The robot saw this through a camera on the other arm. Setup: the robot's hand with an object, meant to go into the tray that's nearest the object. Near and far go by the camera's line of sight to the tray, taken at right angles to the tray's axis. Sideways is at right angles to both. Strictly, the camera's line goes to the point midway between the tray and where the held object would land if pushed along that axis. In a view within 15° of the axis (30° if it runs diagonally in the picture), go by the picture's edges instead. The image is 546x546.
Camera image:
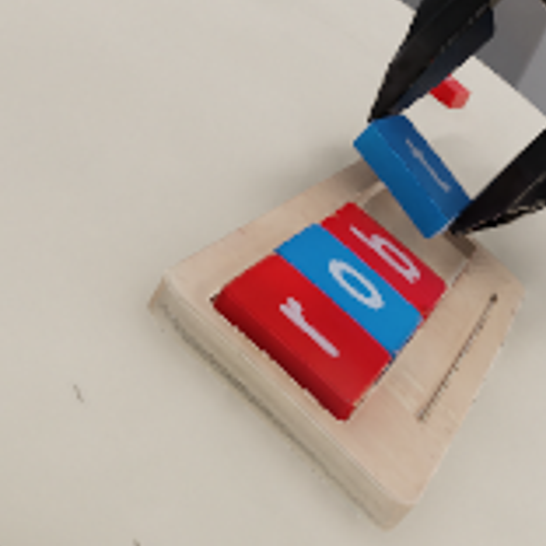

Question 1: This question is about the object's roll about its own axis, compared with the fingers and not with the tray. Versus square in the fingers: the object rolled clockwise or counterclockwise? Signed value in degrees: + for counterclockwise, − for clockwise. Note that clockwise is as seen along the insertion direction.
4
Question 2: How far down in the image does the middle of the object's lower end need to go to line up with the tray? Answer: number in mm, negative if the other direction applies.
8.5
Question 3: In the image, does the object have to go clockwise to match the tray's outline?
No.
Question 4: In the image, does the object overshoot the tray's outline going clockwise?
Yes.
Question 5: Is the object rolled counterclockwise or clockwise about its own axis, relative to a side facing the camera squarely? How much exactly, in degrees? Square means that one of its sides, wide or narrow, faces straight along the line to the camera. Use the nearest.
clockwise, 6°
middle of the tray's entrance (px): [415, 229]
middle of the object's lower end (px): [405, 184]
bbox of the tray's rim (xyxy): [338, 172, 478, 300]
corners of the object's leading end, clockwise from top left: [349, 142], [385, 132], [456, 224], [426, 241]
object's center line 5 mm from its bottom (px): [416, 173]
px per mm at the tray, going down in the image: 3.7
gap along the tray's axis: 7.8 mm
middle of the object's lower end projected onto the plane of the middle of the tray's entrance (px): [393, 206]
